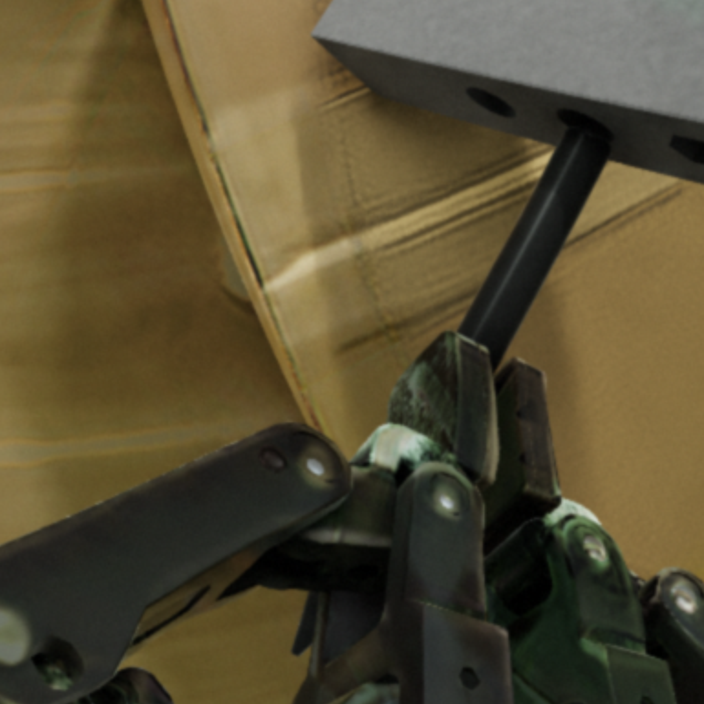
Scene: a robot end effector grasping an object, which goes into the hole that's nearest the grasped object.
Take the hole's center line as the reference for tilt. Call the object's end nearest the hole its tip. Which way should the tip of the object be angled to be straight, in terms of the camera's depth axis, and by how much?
Away from the camera, 3.5°
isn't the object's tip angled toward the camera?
yes
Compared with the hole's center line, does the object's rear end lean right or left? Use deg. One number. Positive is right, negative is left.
-0.8
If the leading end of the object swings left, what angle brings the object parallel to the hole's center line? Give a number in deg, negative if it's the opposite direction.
+0.8
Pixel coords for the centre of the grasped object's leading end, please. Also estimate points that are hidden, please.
(591, 135)
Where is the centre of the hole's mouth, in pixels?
(585, 125)
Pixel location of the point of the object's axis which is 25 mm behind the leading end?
(535, 243)
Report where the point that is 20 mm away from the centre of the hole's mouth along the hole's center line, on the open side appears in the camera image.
(541, 211)
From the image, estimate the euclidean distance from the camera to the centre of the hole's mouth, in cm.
16.5 cm
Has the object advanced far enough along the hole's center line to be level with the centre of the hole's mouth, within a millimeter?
Yes
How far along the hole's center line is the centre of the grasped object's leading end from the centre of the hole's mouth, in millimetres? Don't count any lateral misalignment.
1 mm
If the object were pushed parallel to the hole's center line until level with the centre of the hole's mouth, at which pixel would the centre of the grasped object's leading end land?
(593, 132)
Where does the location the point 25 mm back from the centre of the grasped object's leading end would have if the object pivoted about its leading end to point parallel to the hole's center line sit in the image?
(537, 243)
